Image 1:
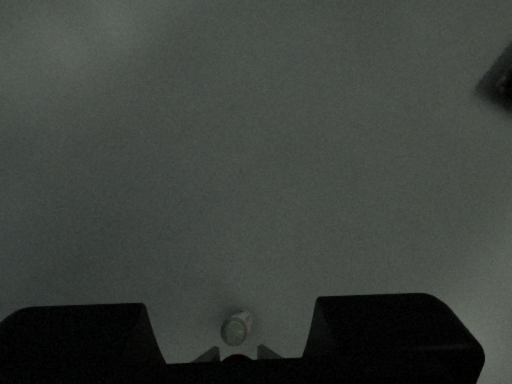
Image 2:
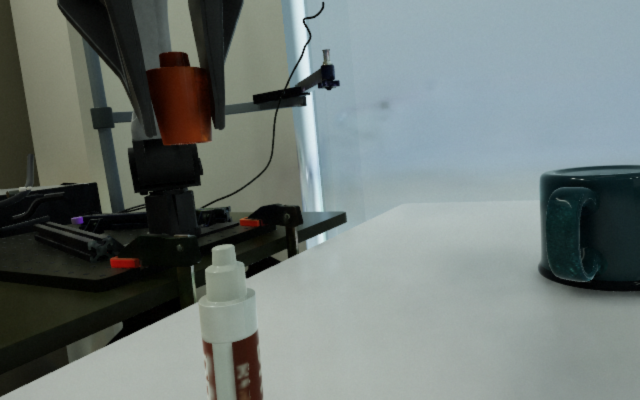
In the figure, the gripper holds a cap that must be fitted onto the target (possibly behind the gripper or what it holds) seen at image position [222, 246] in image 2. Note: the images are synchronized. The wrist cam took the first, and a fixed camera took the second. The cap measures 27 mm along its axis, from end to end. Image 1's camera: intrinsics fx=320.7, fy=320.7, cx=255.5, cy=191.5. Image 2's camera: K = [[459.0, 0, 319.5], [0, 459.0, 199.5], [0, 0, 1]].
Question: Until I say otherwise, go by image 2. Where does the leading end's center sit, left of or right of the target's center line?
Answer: Left

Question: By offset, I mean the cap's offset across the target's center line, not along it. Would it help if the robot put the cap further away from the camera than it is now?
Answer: No

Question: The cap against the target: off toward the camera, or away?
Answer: away

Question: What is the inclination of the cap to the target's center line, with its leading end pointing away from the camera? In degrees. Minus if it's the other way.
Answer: 0

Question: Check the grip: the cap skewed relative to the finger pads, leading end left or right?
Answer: Left
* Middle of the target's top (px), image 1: (231, 334)
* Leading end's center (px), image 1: (238, 370)
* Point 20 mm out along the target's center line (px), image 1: (228, 338)
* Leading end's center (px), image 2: (188, 143)
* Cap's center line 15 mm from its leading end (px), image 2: (182, 94)
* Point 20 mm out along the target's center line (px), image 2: (214, 179)
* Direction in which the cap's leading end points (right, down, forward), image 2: [0.08, 0.99, 0.12]
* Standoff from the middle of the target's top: 31.5 mm
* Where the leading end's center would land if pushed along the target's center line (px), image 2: (200, 242)
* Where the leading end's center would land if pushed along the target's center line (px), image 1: (241, 358)
